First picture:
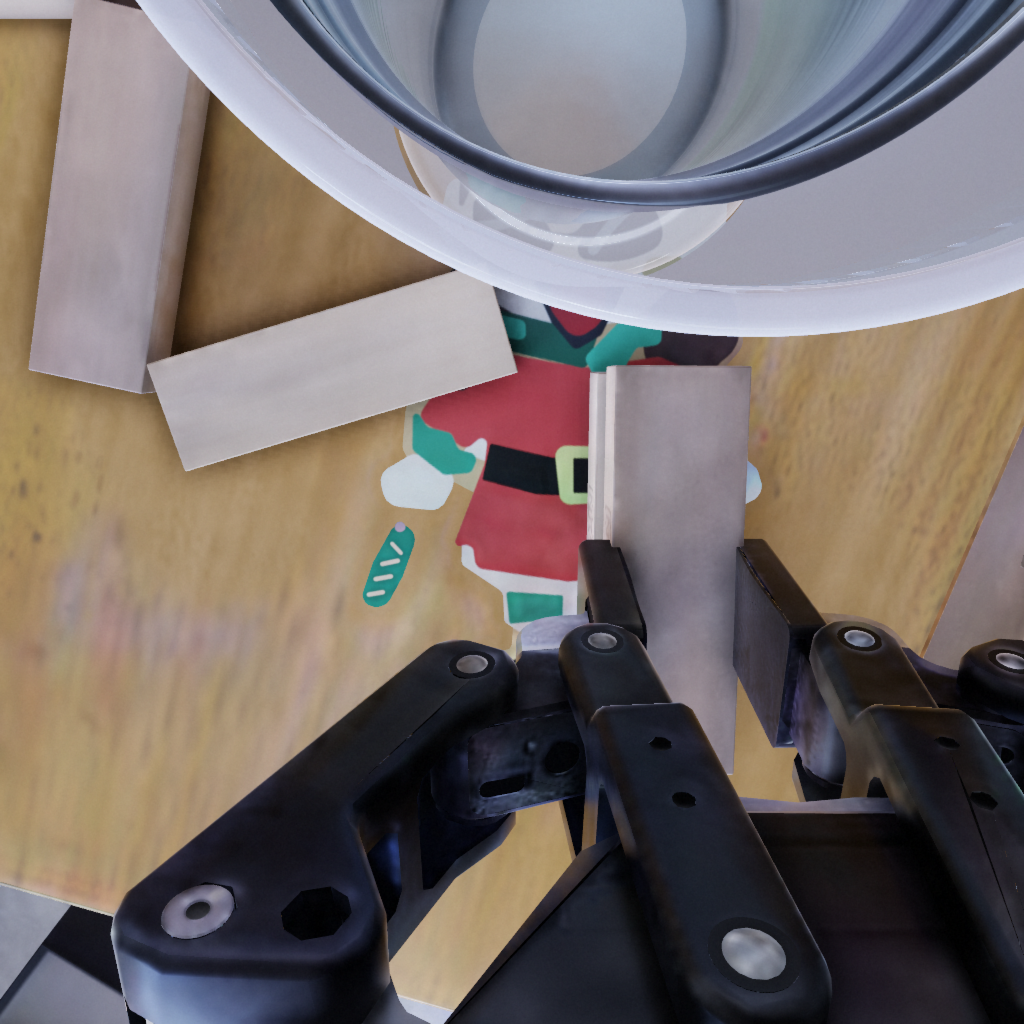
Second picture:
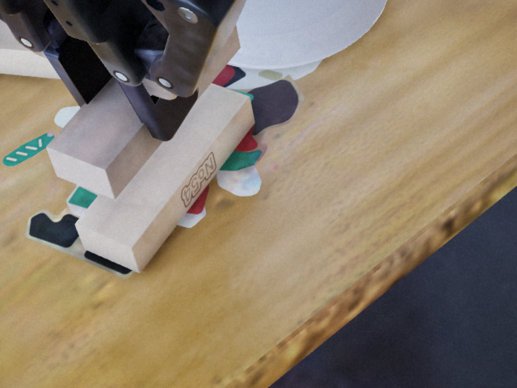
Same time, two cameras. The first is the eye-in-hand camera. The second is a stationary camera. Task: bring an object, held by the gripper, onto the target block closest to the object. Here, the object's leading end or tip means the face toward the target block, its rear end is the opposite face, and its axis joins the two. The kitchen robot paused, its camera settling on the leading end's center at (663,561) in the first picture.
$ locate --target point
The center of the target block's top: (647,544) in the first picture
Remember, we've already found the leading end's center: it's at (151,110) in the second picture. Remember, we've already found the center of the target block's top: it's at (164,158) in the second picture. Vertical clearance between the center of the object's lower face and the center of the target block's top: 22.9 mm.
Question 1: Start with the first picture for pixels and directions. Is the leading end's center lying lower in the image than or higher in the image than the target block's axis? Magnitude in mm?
1.4 mm higher
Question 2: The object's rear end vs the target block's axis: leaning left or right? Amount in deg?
1 degree left
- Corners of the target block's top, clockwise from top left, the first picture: (596,371), (709,371), (694,705), (588,705)
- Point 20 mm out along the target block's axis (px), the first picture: (664,564)
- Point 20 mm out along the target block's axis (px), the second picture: (153,119)
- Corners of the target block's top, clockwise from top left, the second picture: (194,75), (251,95), (131,249), (72,224)
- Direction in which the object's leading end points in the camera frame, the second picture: [0.14, 0.65, 0.75]
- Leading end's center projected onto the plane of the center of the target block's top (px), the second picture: (164,154)
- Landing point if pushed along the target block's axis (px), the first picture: (643,538)
